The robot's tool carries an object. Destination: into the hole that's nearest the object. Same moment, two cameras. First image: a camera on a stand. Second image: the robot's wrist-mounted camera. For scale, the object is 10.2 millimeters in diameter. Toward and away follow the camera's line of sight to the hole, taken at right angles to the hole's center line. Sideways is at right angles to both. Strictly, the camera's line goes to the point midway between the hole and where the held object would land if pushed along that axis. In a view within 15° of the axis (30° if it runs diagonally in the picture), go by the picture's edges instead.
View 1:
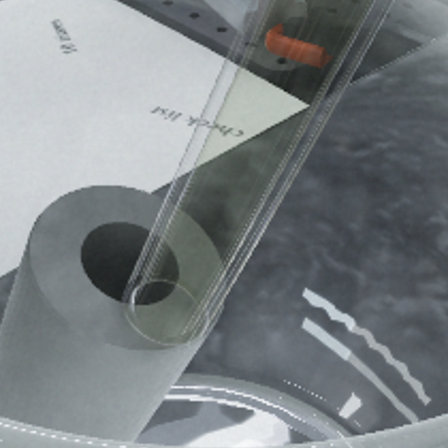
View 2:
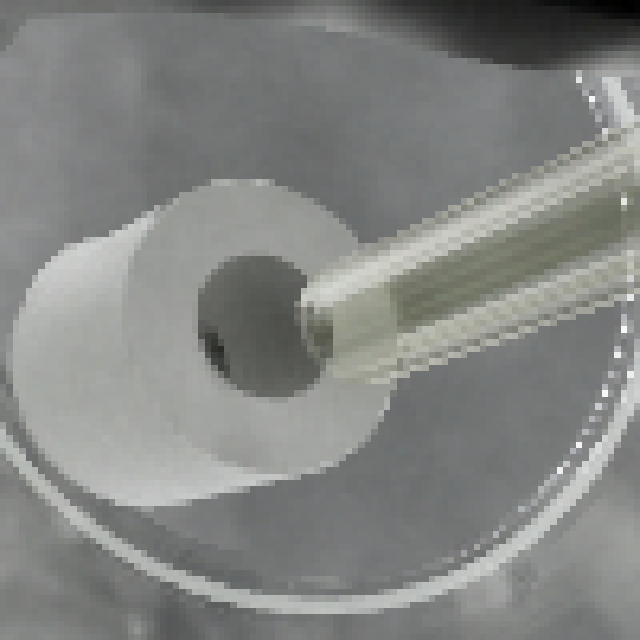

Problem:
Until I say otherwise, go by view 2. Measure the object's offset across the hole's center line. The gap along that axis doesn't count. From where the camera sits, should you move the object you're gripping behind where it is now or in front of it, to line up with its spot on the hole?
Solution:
In front

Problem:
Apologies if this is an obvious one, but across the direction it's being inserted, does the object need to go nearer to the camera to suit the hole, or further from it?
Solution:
nearer

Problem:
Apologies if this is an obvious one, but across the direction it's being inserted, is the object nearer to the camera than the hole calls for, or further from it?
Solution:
further

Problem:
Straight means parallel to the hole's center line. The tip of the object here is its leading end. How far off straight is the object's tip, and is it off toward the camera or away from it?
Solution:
2°, away from the camera

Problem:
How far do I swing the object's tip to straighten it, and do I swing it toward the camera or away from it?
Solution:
2°, toward the camera

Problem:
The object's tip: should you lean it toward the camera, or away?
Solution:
toward
